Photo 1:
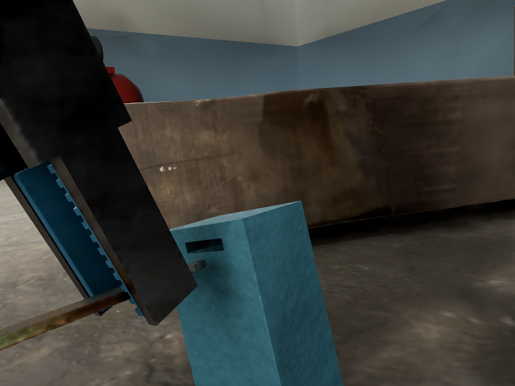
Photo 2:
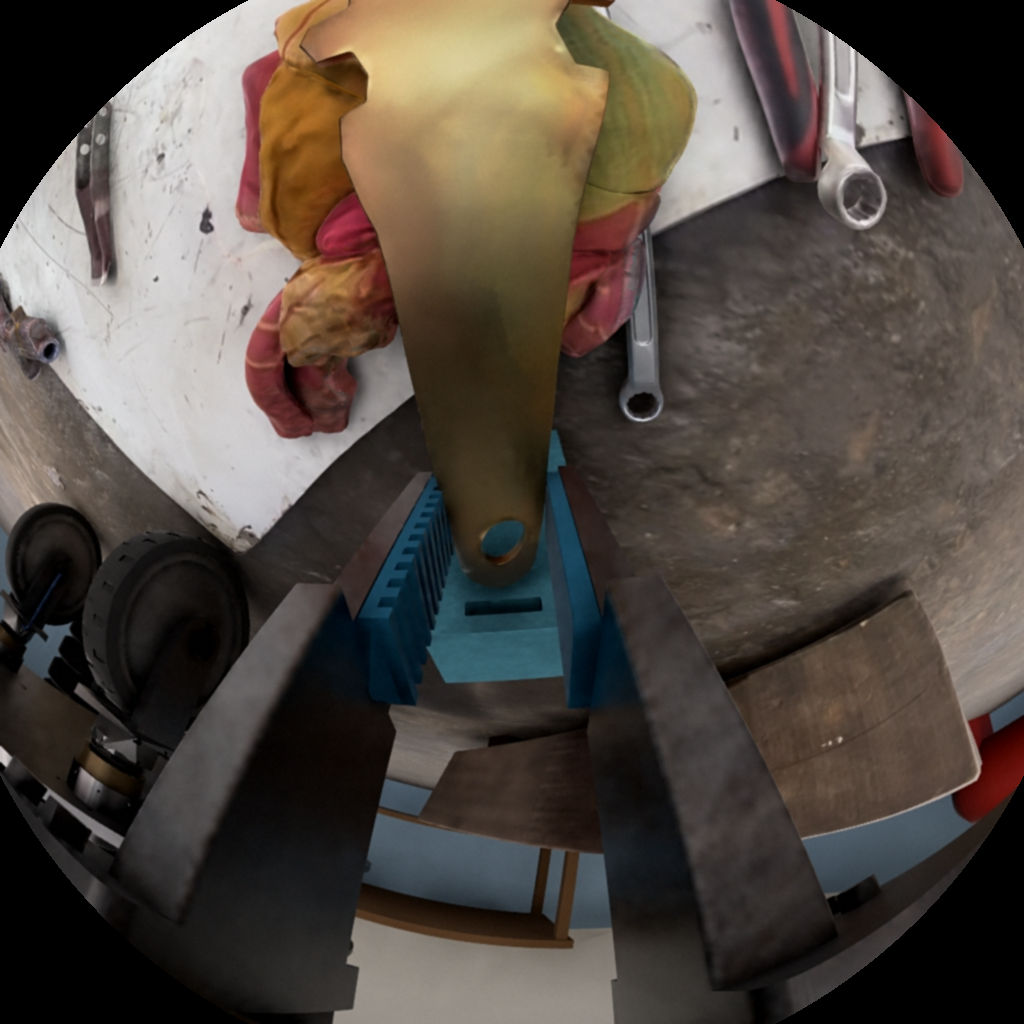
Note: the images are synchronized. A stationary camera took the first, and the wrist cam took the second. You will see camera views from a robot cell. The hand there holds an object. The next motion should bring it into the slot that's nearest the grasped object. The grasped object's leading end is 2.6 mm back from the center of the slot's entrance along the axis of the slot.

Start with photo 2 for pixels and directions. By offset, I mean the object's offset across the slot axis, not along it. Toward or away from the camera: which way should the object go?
Toward the camera
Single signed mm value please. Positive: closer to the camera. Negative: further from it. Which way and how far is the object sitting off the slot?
-5.3
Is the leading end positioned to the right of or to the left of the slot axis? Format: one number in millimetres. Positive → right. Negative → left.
0.0
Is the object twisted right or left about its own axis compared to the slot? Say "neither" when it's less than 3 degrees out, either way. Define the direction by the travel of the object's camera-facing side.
right
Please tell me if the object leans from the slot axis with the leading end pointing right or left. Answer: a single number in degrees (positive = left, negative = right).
1
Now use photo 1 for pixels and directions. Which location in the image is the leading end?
[202, 263]
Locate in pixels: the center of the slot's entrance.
[203, 246]
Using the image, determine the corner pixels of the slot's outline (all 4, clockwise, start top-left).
[184, 242], [221, 238], [224, 250], [187, 254]
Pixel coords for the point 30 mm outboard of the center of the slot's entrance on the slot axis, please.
[128, 272]
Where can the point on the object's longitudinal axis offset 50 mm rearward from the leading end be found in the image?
[55, 318]
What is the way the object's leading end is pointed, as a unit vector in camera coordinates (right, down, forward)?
[0.66, -0.16, 0.74]
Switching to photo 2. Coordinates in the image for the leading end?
[500, 584]
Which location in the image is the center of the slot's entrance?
[503, 606]
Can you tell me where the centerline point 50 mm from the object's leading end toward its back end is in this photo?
[483, 414]
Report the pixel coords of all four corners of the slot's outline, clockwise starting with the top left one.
[465, 601], [541, 596], [542, 610], [464, 616]
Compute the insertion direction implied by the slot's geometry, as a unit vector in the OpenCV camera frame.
[0.05, 0.71, 0.70]
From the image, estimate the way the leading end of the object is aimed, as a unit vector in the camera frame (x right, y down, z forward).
[0.04, 0.71, 0.70]
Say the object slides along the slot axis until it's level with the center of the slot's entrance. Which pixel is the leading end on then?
[500, 589]
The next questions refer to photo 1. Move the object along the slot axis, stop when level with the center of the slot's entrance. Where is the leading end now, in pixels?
[207, 260]
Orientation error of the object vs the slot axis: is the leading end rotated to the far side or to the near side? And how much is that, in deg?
near side, 1 degree
